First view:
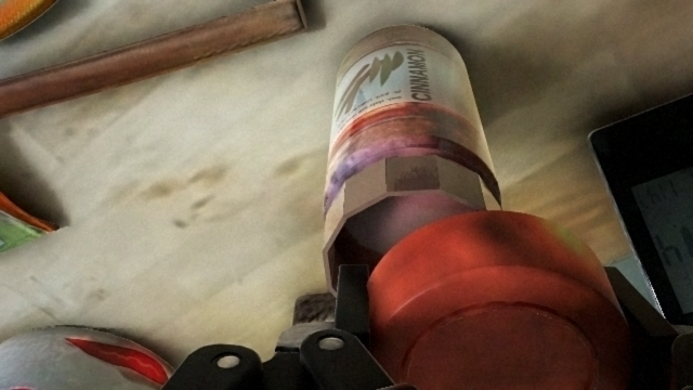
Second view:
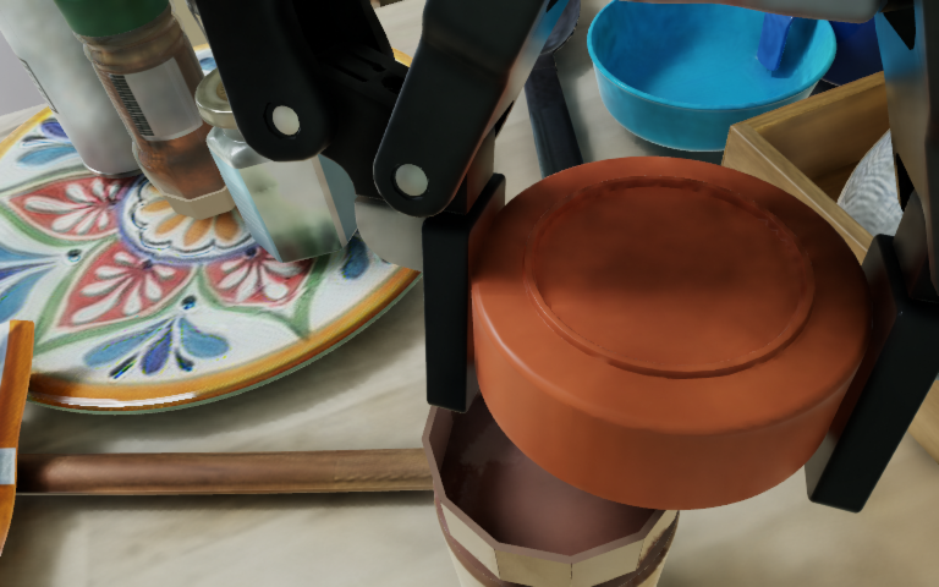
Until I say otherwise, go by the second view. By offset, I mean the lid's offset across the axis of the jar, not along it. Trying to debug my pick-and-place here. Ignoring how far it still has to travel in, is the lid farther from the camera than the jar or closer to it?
Farther
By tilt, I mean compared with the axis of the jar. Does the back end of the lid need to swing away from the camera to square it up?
No
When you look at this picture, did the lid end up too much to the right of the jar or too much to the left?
right
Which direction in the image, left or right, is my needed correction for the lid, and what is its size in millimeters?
Left, 15 mm
